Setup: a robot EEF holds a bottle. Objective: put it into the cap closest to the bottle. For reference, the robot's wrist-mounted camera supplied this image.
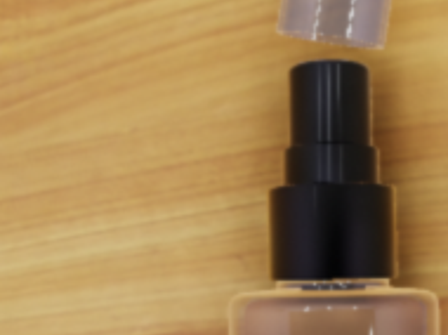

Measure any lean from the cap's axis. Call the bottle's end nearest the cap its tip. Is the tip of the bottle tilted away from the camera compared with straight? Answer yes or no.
yes
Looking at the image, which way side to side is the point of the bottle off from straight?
Left
